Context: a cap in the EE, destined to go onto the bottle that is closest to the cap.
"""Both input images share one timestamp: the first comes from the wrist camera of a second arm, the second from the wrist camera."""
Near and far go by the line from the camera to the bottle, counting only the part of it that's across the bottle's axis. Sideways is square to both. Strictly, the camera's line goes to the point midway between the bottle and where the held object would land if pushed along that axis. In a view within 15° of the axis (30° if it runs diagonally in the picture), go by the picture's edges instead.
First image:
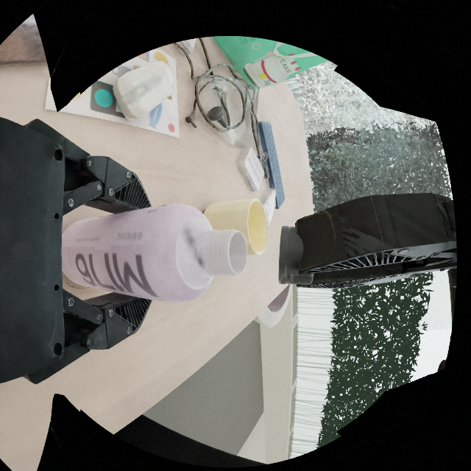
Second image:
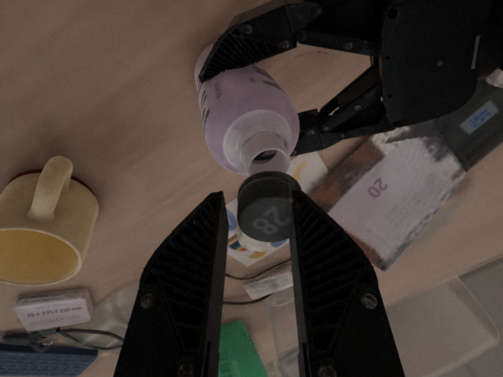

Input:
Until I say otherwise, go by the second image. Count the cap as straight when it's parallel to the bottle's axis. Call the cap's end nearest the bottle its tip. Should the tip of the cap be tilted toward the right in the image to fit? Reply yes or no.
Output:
no
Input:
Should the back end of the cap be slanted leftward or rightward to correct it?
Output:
It should be slanted rightward.
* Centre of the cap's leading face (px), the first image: [280, 254]
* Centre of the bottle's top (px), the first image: [238, 252]
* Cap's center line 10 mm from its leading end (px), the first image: [299, 255]
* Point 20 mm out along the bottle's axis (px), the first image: [273, 252]
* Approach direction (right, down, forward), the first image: [-0.89, 0.04, 0.45]
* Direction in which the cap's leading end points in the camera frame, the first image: [-0.97, -0.04, 0.24]
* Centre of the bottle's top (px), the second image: [269, 166]
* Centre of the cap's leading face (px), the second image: [269, 195]
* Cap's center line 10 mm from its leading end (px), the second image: [270, 210]
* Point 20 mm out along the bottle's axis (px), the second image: [280, 189]
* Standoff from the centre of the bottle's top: 22.1 mm
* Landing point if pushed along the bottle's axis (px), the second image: [258, 169]
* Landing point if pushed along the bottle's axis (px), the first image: [242, 255]
